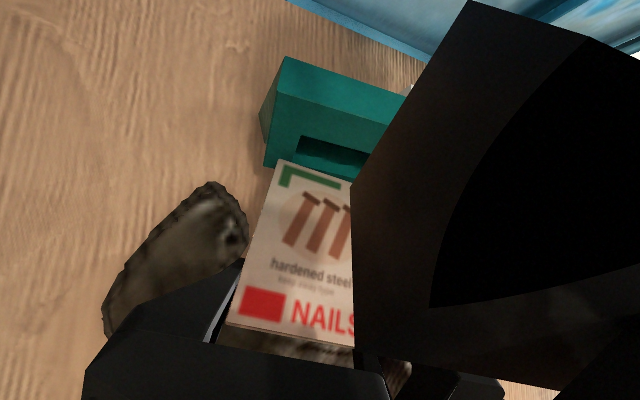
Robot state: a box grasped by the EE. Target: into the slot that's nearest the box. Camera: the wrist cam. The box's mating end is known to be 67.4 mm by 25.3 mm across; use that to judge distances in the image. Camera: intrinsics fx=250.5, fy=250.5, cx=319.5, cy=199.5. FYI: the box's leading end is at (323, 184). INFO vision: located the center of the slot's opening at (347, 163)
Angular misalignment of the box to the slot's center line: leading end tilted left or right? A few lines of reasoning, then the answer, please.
Leading end at (323, 184)
50 mm back along its center line: (310, 255)
If it were straight, that would be at (318, 256)
The difference has a component of 8.4 px left
At about 1.75 px/mm, that's 8.4 / 1.75 = 4.8 mm
Its rear end leans asin(4.8 / 50) = 6° that way, so its leading end points right
So: right
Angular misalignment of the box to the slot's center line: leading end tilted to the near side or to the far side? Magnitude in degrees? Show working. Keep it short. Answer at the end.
If it were straight, the box would be seen about 55° from end-on
It's seen about 55° from end-on
Its rear end leans 55 - 55 = 0°
So: 0 degrees
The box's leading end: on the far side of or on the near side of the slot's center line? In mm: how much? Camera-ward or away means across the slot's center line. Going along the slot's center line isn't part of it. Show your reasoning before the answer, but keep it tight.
Leading end at (323, 184), slot at (347, 163)
Gap along the axis ≈ 6.9 mm
Pushed straight in, it lands at (323, 176)
Its miss has a component of 13.9 px to the far side
Scale that way ≈ 0.95 px/mm
Offset = 13.9 / 0.95 = 14.6 mm
So: far side, 14.6 mm
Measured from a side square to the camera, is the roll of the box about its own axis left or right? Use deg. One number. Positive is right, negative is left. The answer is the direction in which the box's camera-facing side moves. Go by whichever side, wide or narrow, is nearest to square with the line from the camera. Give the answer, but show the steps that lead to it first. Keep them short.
Across its leading end, its midline runs from (274, 168) to (367, 199)
Square to the camera, that would run from (274, 175) to (372, 193)
So it's rolled about 13° right
So: 13
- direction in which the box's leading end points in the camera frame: [0.15, -0.84, 0.52]
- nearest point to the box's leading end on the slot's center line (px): (347, 171)
